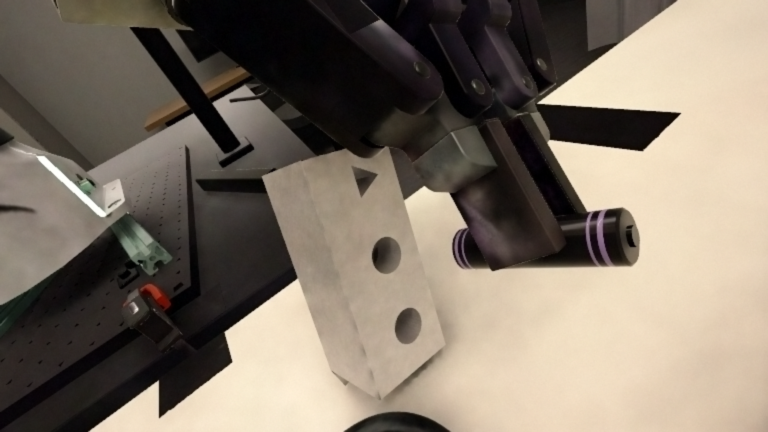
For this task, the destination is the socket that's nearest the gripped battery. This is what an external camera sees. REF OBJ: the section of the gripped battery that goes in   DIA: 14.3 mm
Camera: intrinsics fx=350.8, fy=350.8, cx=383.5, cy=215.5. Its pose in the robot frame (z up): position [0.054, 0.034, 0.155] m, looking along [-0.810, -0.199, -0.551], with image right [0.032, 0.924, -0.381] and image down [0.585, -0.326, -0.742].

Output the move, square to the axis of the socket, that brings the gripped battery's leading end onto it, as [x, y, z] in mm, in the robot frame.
[5.6, -5.7, 2.8]
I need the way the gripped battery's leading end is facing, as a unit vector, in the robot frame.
[-0.57, -0.77, -0.29]
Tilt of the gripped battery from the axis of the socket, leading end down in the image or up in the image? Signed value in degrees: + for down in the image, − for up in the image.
5
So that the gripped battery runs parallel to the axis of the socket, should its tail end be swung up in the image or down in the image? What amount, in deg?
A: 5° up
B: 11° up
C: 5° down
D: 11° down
C
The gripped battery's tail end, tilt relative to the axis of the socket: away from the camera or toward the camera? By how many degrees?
Away, 1°
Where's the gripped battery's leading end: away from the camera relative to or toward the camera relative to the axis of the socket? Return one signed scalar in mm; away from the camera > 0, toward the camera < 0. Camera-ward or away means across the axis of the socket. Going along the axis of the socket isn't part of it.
8
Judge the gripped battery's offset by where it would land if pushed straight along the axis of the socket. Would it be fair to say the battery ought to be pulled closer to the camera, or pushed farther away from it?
pulled
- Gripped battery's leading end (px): (464, 249)
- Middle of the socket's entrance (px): (387, 255)
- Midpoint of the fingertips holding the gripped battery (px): (541, 247)
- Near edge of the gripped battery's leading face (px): (450, 248)
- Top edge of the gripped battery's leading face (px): (463, 228)
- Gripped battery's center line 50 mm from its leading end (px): (634, 235)
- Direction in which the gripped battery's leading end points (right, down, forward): [-0.62, 0.13, 0.77]
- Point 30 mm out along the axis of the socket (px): (441, 259)
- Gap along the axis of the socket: 33 mm
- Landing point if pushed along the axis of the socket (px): (401, 246)
